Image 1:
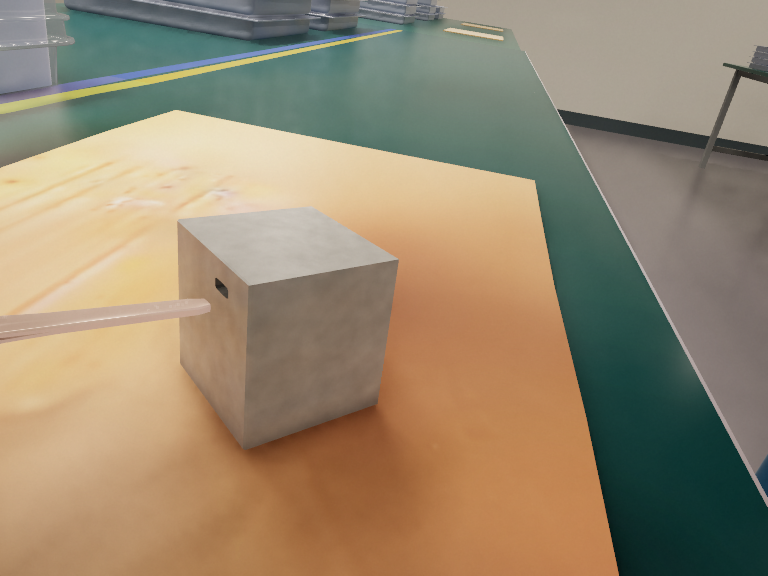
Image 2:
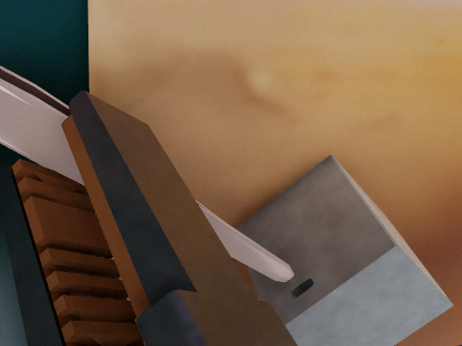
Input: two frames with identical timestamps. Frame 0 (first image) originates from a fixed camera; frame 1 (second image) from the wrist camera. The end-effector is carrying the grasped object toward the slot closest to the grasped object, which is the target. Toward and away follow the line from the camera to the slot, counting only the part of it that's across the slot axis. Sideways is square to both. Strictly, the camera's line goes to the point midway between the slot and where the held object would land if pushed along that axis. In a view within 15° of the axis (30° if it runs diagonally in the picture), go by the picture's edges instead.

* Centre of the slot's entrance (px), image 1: [221, 288]
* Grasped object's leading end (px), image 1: [206, 305]
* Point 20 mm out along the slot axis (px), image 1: [124, 304]
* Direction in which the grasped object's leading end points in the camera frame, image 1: [0.75, -0.09, 0.65]
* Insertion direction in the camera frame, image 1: [0.79, -0.16, 0.59]
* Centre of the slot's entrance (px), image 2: [302, 288]
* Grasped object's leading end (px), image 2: [288, 276]
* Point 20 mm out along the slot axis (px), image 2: [258, 254]
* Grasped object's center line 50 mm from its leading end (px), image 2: [155, 195]
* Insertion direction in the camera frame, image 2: [0.61, 0.54, 0.58]
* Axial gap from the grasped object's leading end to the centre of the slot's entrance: 3.7 mm
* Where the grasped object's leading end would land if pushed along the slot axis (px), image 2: [295, 282]
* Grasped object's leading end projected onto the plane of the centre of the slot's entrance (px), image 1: [223, 302]
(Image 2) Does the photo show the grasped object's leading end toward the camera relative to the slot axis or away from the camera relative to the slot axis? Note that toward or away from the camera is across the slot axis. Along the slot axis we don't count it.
Away
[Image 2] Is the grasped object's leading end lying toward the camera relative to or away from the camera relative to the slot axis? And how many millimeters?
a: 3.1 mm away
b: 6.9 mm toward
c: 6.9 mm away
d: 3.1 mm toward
a
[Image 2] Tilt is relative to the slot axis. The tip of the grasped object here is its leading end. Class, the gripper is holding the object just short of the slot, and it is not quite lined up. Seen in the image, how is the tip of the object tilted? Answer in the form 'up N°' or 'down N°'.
up 4°
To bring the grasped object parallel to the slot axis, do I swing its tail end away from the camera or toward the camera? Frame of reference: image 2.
Away
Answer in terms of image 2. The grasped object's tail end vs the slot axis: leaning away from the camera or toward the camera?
Toward
